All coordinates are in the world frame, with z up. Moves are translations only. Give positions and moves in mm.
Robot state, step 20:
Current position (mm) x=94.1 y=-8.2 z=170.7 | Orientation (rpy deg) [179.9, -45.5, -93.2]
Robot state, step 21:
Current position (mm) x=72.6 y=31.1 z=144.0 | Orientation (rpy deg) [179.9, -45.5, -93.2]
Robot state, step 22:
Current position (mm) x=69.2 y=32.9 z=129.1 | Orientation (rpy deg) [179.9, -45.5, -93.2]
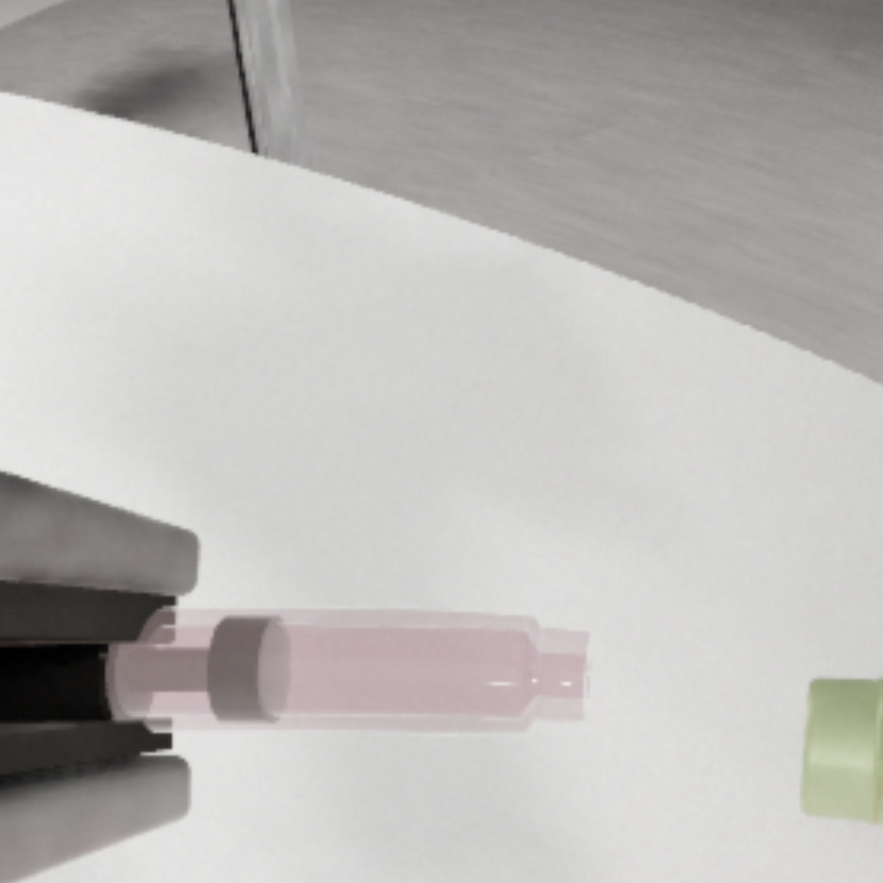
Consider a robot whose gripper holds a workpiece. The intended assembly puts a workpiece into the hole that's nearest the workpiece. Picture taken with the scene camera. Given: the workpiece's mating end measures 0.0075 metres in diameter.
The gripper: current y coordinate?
32.9 mm

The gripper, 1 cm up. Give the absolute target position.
x=69.2 y=32.9 z=139.1
